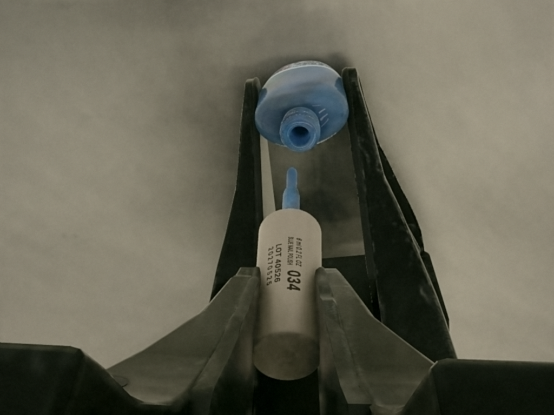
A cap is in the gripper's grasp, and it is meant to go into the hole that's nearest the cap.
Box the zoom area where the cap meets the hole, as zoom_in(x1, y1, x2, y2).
zoom_in(220, 90, 370, 240)
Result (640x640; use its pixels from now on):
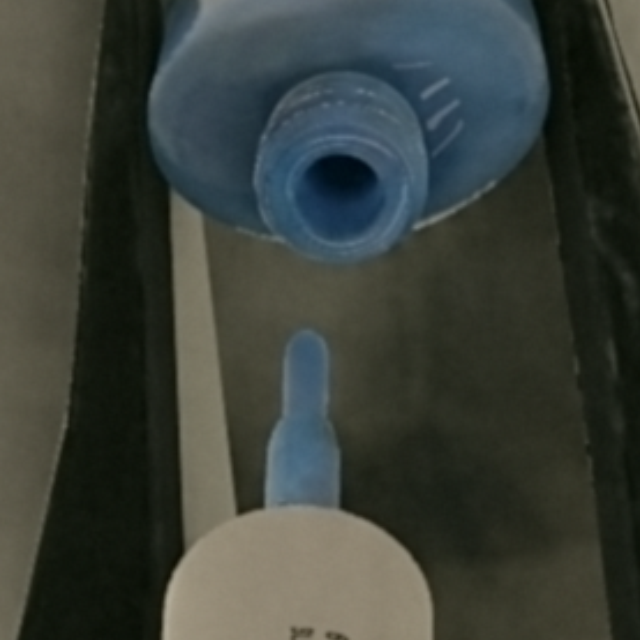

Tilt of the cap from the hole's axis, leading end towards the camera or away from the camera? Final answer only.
Towards

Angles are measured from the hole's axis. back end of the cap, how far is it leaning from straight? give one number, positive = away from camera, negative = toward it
+5.8°

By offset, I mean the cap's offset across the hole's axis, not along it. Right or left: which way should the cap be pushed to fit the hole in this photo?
It should be pushed to the right.

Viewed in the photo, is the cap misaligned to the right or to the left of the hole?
Left

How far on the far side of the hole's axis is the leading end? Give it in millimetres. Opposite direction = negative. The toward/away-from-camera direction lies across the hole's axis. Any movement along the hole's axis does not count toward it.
10

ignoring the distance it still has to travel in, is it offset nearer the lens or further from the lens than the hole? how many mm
further from the lens, 10 mm

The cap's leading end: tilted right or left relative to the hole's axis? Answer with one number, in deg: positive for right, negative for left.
-1.0

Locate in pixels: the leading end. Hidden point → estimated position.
[307, 338]

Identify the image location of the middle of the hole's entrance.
[339, 196]

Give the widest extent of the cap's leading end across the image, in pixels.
38 px

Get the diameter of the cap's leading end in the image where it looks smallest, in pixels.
32 px

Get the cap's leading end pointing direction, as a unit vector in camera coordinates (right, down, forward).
[0.04, -0.56, 0.83]

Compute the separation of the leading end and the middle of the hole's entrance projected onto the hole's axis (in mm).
3 mm

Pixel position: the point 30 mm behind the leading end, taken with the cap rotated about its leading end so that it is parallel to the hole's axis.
[293, 534]

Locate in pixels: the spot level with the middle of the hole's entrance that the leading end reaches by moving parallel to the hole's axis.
[308, 319]
